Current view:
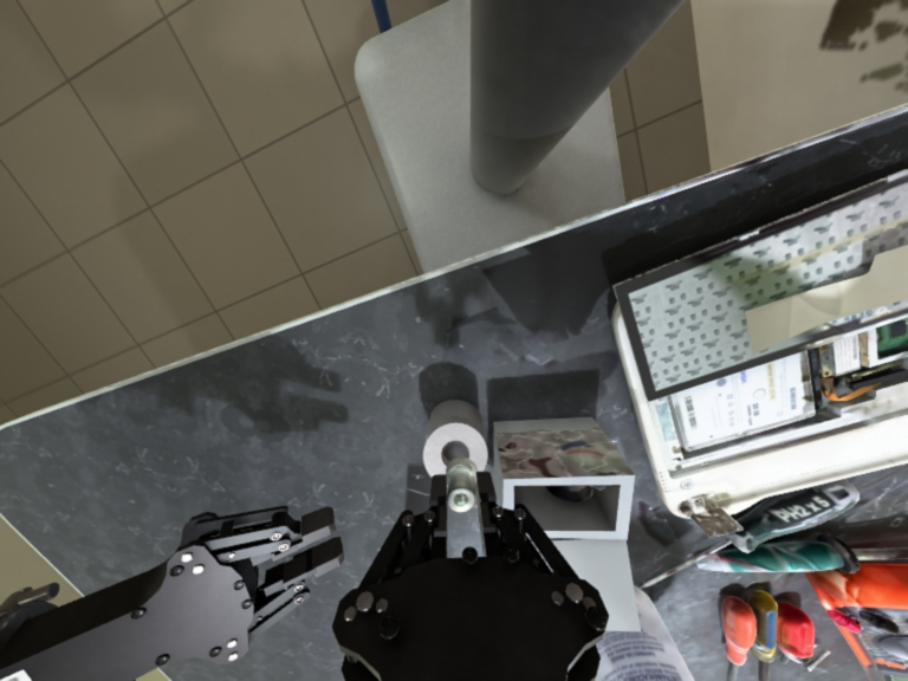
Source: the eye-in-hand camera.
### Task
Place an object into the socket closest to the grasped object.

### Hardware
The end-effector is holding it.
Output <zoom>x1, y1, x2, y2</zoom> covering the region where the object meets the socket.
<zoom>390, 400, 510, 520</zoom>
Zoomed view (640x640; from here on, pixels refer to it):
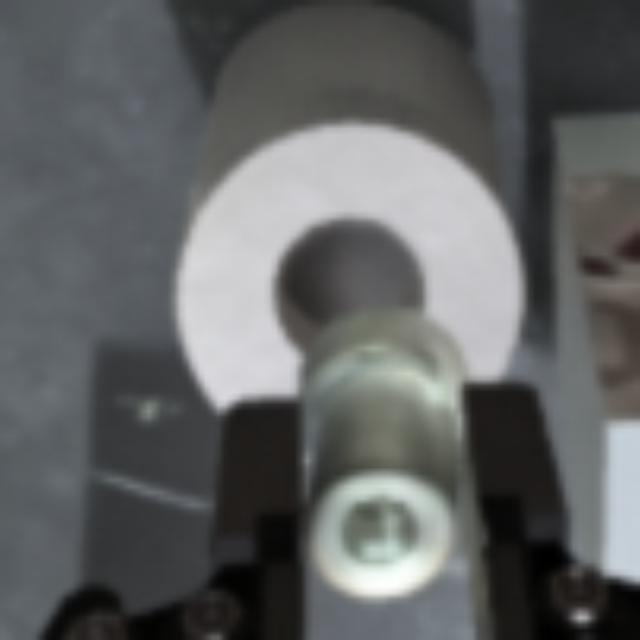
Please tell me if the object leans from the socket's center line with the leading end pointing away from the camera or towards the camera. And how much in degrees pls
13° towards
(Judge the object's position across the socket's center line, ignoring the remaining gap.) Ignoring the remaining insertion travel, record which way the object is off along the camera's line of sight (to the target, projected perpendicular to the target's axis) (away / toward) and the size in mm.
Toward, 2.8 mm
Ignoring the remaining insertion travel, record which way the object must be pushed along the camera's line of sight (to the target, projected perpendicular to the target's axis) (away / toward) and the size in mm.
Away, 2.8 mm
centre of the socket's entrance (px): (350, 295)
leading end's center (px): (384, 380)
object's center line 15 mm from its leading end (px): (393, 468)
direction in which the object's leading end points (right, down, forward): [-0.04, -0.21, 0.98]
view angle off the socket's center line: 20°
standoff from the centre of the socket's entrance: 36.2 mm
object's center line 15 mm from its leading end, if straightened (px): (393, 438)
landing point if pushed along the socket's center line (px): (366, 272)
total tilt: 13°
